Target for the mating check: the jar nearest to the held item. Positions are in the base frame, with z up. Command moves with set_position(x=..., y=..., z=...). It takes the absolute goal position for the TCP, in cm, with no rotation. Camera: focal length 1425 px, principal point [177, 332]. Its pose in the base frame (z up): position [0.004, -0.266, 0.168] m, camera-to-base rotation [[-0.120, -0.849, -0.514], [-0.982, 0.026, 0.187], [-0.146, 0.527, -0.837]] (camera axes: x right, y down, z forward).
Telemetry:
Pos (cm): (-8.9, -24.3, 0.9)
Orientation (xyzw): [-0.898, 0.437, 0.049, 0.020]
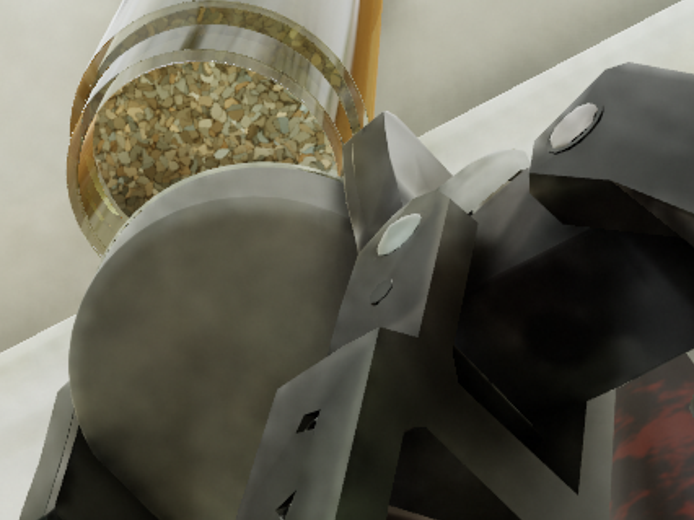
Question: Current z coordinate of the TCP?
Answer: 0.9
